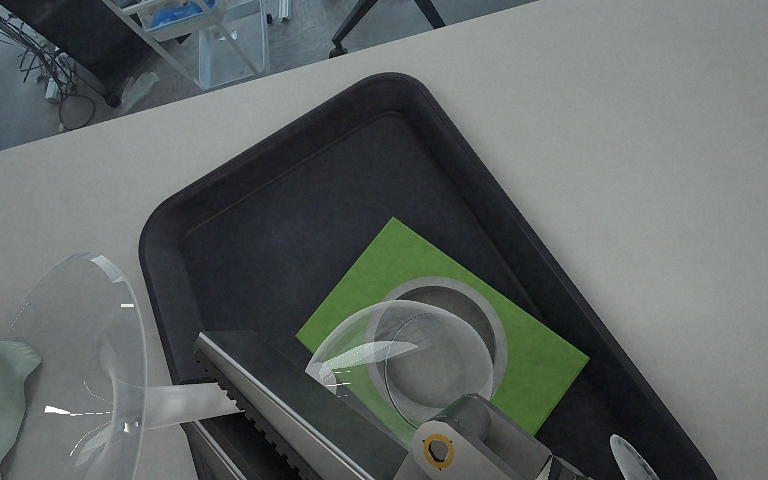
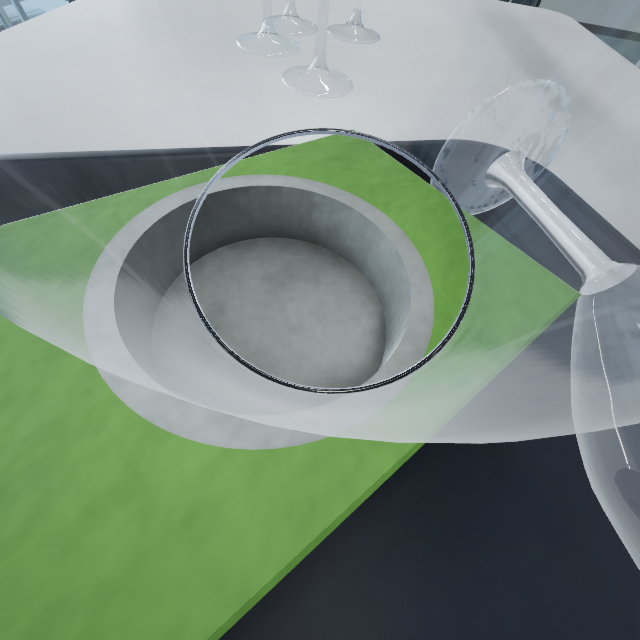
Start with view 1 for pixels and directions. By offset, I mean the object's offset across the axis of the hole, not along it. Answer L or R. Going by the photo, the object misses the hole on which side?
R
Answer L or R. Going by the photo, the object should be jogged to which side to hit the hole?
L
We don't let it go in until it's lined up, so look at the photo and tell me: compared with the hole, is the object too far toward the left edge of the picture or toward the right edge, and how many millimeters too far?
Toward the right edge, 2 mm
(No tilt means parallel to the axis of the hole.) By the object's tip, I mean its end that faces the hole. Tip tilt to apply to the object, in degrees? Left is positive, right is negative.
+18°
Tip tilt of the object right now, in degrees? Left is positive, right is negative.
-18°
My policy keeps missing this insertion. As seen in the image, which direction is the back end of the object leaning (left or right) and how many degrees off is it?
Left, 18 degrees
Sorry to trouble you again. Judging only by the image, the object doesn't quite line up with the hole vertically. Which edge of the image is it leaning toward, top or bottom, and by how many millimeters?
Bottom, 15 mm
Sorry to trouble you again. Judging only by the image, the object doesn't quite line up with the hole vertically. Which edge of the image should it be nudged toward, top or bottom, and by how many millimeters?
Top, 15 mm
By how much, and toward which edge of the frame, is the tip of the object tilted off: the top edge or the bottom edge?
2° toward the top edge
